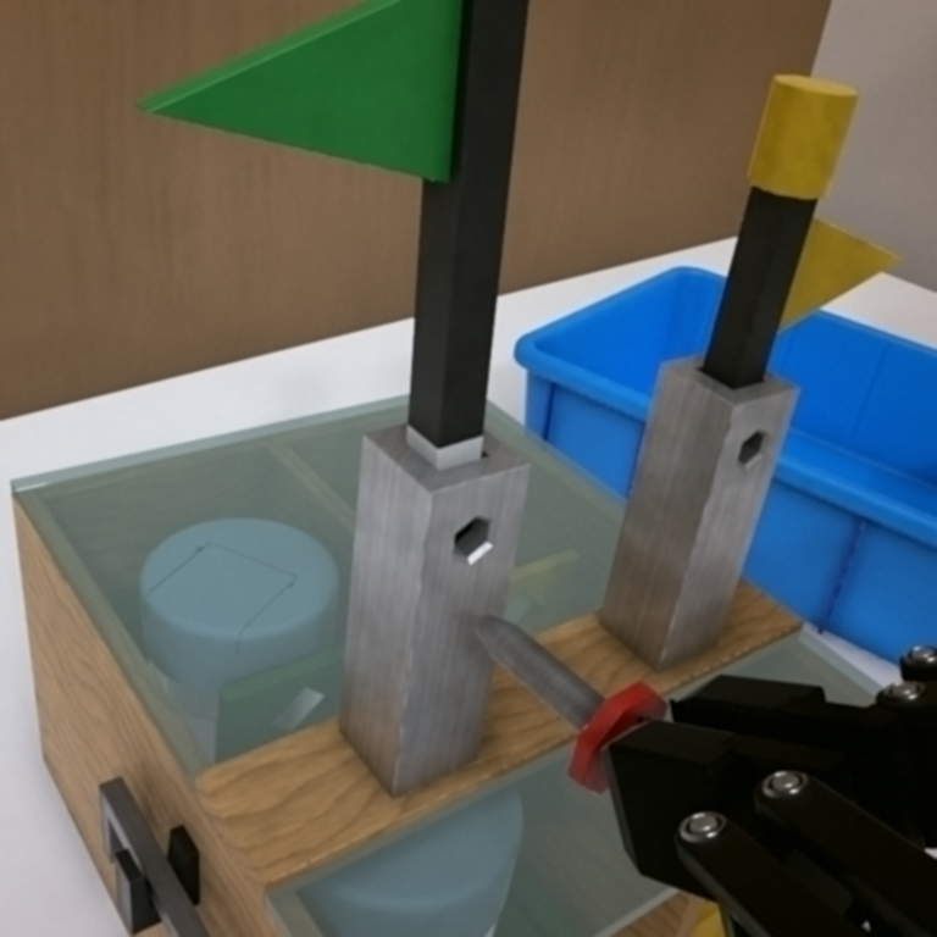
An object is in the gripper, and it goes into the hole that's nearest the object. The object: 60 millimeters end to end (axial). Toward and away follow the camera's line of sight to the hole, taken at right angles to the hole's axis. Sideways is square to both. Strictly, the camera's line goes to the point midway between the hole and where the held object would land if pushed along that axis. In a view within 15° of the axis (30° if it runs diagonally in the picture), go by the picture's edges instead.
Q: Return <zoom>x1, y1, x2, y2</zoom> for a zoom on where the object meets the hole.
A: <zoom>310, 440, 670, 800</zoom>
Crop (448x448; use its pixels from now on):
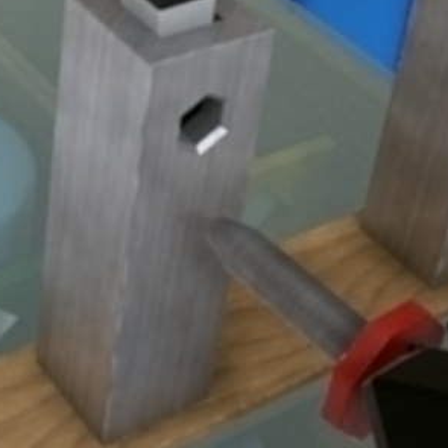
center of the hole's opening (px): (203, 123)
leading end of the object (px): (214, 226)
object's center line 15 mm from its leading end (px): (299, 298)
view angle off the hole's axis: 52.0 degrees
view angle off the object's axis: 58.8 degrees
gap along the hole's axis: 13 mm
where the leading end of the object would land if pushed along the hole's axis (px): (155, 168)
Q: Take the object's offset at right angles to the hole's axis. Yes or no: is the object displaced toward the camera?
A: Yes
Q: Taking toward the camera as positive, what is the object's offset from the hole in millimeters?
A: 1 mm
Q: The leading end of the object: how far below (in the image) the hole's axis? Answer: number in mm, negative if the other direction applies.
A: 9
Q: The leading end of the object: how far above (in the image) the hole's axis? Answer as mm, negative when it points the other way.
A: -9
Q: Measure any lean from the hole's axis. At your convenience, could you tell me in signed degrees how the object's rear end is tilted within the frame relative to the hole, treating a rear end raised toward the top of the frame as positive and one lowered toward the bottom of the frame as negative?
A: +3.0°
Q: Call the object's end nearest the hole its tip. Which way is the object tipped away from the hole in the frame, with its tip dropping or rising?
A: dropping
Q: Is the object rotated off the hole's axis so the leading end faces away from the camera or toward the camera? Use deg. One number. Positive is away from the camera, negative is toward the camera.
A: -3.5
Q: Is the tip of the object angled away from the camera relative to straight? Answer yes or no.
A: no
